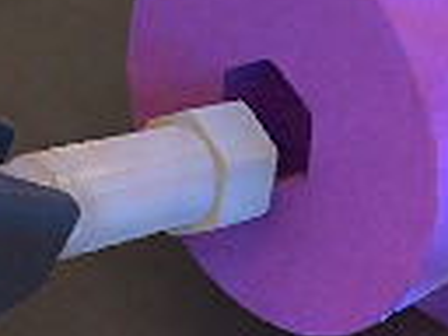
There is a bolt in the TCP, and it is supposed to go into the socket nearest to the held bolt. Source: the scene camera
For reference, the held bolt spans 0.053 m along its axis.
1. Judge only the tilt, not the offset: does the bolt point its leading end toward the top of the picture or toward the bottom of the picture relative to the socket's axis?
down

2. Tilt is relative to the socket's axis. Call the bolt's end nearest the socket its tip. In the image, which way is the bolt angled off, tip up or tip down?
Tip down

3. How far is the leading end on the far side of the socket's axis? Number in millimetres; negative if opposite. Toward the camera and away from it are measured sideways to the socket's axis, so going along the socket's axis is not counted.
7

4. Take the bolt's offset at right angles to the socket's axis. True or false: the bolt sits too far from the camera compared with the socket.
True

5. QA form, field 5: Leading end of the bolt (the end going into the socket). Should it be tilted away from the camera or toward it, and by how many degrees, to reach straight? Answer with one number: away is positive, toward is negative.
-7°

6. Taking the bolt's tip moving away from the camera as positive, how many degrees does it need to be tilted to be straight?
-7°

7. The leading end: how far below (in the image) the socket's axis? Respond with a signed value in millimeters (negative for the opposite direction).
4
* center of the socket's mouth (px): [264, 125]
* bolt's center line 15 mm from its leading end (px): [159, 178]
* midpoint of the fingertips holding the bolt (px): [25, 201]
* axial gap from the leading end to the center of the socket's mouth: 3 mm
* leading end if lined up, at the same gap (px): [250, 130]
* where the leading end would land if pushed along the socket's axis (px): [246, 156]
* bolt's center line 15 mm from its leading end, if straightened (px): [155, 190]
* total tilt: 9 degrees
